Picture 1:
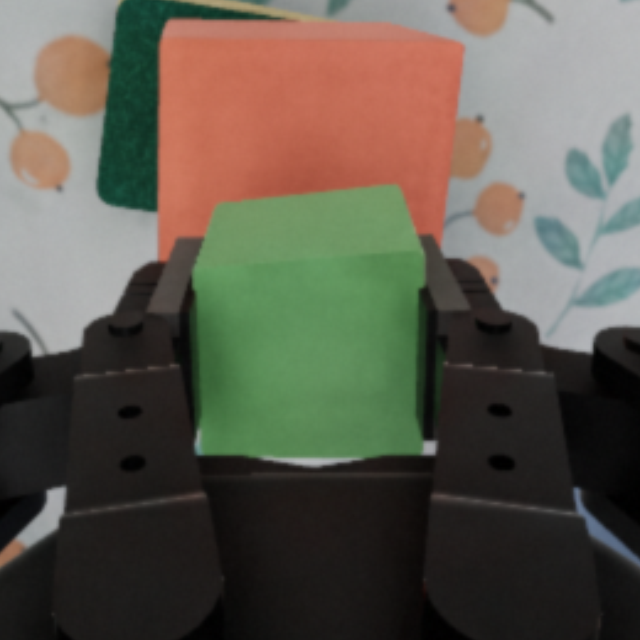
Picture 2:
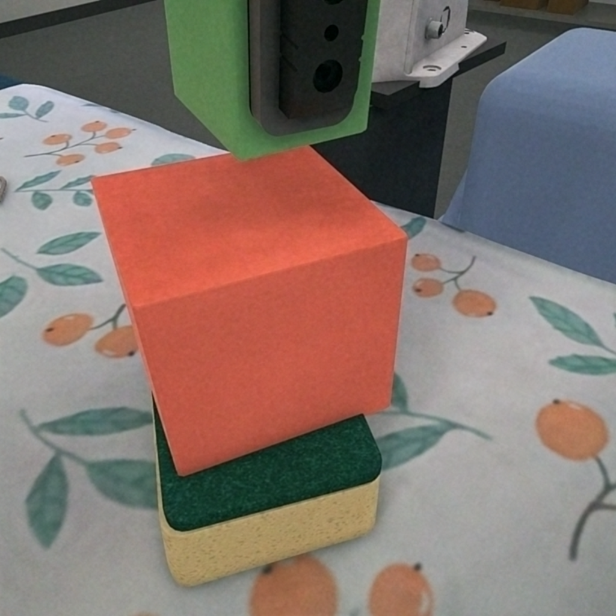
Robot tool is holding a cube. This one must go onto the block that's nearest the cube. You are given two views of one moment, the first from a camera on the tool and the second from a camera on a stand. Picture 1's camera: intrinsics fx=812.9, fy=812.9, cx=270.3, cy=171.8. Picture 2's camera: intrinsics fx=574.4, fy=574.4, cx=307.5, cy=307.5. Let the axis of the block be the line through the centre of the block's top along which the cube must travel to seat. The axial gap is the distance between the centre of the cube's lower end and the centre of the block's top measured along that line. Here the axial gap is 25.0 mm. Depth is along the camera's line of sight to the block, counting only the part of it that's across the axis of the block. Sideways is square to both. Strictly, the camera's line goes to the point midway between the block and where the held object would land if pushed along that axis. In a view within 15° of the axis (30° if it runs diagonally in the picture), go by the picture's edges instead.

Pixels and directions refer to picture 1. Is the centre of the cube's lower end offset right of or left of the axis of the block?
left
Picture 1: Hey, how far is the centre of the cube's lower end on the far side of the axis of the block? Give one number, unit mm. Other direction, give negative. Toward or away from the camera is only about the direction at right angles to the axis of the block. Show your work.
Picture 1: leading end at (308, 272), block at (307, 192)
Picture 2: leading end at (268, 113), block at (235, 203)
Let g be the gap along the axis, d the offset away from picture 1's camera, and s the offset to the right in picture 1
s ≈ -7.4 mm
In picture 1 it looks 14.7 mm out along the axis: 0.31 g + 0.95 d + 0.06 s = 14.7
In picture 2 it looks 21.6 mm out along the axis: 0.88 g + 0.32 d + 0.37 s = 21.6
Solving: g = 24.8 mm, d = 7.8 mm
So: +7.8
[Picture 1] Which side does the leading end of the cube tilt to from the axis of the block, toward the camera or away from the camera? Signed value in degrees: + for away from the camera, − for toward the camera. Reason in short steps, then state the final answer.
Leading end at (308, 272)
30 mm back along its center line: (311, 334)
If it were straight, that would be at (333, 336)
The difference has a component of 10.1 px toward the camera
At about 5.3 px/mm, that's 10.1 / 5.3 = 1.9 mm
Its rear end leans asin(1.9 / 30) = 4° that way, so its leading end points away from the camera
So: +4
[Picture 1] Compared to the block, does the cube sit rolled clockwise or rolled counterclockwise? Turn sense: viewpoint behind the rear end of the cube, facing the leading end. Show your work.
Across its leading end, its midline runs from (217, 273) to (399, 271)
Matched to the block, that would run from (217, 269) to (399, 276)
So it's rolled about 3° counterclockwise
So: counterclockwise
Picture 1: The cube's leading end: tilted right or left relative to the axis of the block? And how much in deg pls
right, 6°
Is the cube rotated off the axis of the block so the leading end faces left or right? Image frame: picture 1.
right
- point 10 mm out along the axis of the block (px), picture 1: (314, 204)
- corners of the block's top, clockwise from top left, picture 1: (157, 33), (466, 41), (439, 331), (156, 335)
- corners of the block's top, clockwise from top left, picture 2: (88, 177), (304, 135), (410, 235), (127, 310)
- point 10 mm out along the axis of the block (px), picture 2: (231, 170)
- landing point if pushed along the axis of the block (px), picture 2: (274, 200)
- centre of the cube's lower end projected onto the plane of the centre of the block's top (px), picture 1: (292, 234)
